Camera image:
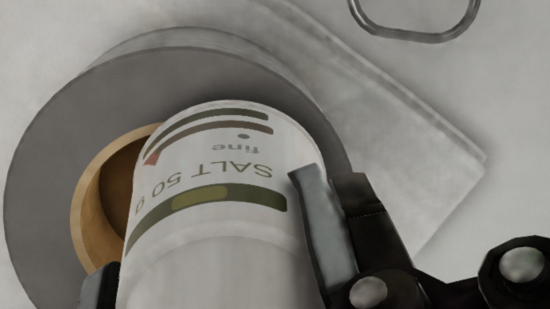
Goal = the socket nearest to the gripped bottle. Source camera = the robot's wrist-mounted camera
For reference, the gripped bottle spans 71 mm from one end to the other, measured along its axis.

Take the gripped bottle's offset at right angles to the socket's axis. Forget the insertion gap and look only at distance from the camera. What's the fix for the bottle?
Move it away from the camera.
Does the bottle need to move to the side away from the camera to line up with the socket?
Yes
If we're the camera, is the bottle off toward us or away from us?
toward us
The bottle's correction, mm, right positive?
-11.1 mm
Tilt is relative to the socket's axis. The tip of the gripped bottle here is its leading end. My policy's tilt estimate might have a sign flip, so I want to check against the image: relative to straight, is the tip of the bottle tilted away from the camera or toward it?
The tip is tilted toward the camera.
